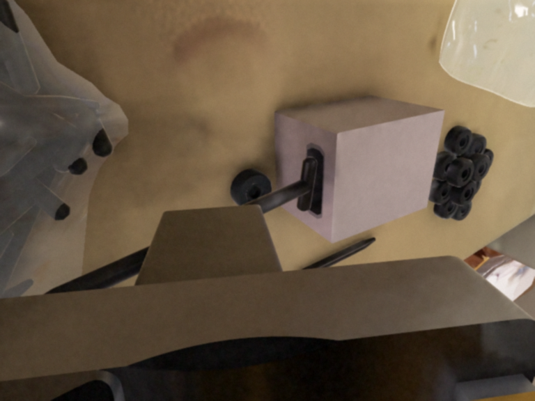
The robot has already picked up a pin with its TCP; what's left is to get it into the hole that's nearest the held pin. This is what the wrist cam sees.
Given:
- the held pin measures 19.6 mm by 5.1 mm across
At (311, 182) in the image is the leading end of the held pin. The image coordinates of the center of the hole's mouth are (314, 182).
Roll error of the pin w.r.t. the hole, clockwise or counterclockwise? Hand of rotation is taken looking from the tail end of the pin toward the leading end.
clockwise
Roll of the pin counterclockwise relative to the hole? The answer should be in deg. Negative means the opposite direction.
-7
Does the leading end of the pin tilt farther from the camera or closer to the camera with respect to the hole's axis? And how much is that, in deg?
farther, 14 deg
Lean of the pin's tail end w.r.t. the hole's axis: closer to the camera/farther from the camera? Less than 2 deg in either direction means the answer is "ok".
closer
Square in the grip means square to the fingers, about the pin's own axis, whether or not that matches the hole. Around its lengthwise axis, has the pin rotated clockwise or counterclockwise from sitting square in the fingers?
clockwise
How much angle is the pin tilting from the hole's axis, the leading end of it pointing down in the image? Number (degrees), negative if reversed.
-6
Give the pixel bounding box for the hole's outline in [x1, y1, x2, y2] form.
[305, 145, 324, 217]
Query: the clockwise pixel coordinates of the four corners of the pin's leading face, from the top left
(309, 154), (320, 158), (312, 210), (302, 205)
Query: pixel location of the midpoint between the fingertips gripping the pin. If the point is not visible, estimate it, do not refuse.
(214, 237)
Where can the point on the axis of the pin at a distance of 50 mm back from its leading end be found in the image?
(187, 239)
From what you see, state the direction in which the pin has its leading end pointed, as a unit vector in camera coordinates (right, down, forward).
[0.70, -0.32, 0.65]
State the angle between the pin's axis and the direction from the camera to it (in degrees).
42 deg
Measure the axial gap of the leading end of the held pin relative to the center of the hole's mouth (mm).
1.1 mm
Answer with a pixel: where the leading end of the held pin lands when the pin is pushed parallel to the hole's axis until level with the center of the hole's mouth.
(313, 182)
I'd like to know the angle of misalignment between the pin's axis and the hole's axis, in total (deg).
16 deg
